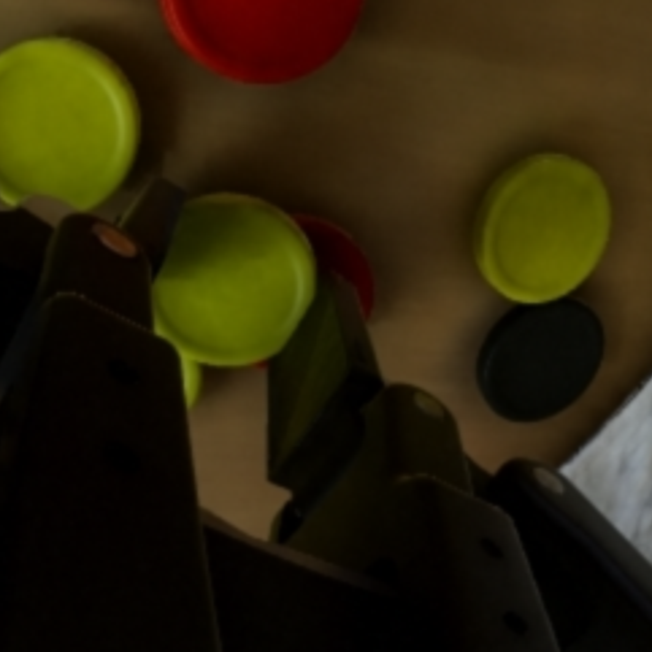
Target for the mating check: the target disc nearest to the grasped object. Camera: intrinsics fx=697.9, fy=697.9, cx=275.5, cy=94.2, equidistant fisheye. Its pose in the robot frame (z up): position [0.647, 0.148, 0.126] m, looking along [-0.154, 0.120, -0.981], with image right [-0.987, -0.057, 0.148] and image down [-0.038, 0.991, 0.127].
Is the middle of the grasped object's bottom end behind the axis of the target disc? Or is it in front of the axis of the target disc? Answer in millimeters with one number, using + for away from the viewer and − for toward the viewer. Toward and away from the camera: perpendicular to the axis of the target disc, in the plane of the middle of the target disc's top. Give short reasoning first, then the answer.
Leading end at (227, 276), target disc at (294, 302)
Gap along the axis ≈ 2.5 mm
Pushed straight on, it lands at (226, 271)
Its miss has a component of 50.0 px toward the viewer
Scale that way ≈ 4.87 px/mm
Offset = 50.0 / 4.87 = 10.3 mm
Final answer: -10.3
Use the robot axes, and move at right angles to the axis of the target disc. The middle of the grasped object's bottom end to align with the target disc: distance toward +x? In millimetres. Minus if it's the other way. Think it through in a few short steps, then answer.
Move to the right ≈ 10.2 mm, along [-0.94, -0.34, 0.00]
Move away from the viewer ≈ 10.2 mm, along [-0.34, 0.94, 0.00]
x: 10.2 × -0.94 + 10.2 × -0.34 = -13.1 mm
Final answer: -13.1
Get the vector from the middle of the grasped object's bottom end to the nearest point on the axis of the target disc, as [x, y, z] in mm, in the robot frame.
[-13.0, 6.2, 0.0]
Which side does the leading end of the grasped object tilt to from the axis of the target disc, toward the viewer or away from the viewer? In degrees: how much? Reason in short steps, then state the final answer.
If it were straight, the grasped object would be seen about 23° from end-on
It's seen about 22° from end-on
Its tail end leans 23 - 22 = 1° toward the viewer, so its leading end points away from the viewer
Final answer: Away, 1 degree
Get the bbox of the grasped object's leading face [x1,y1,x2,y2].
[139, 191, 316, 353]
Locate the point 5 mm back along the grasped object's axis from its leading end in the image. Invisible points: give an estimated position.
(226, 287)
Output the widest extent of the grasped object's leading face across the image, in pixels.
176 px
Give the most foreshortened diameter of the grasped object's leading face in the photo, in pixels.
161 px
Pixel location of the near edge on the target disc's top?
(270, 226)
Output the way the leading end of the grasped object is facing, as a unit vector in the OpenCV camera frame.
[-0.04, -0.13, 0.99]
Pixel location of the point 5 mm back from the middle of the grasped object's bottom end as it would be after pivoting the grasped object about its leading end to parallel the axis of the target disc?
(230, 287)
